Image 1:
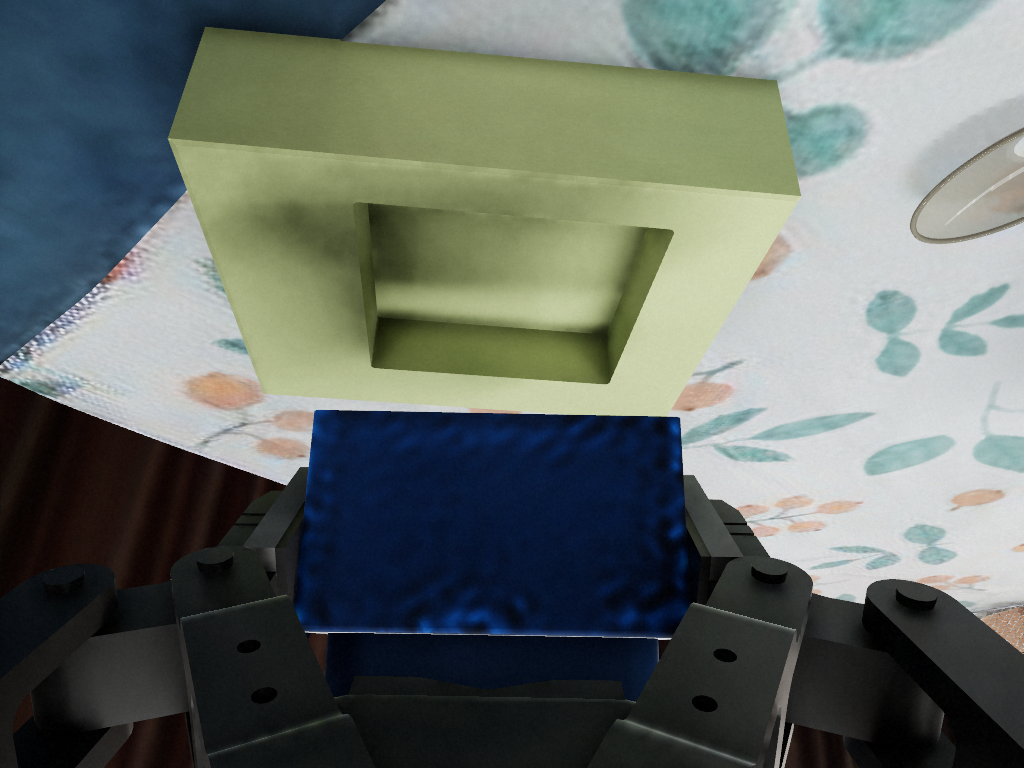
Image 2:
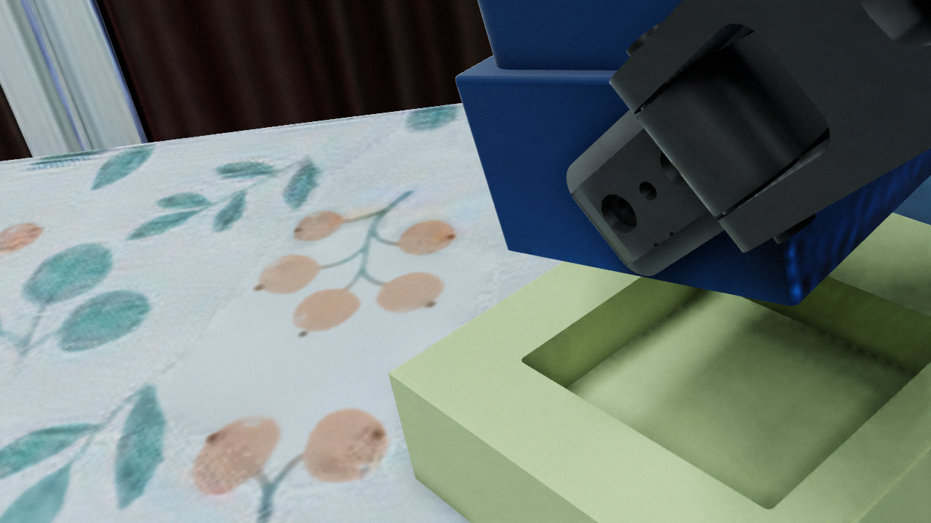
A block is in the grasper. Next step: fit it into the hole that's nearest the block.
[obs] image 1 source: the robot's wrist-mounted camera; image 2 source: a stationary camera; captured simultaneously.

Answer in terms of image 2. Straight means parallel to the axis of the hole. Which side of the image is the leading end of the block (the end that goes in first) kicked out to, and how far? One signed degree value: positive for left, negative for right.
-9°
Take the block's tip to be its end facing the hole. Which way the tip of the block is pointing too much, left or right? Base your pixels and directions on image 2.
It points too much to the right.
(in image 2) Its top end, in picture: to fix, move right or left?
right
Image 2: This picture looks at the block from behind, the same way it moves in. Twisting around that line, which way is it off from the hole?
Counterclockwise.
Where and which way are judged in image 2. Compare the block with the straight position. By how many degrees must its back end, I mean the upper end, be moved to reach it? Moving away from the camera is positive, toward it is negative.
-5°
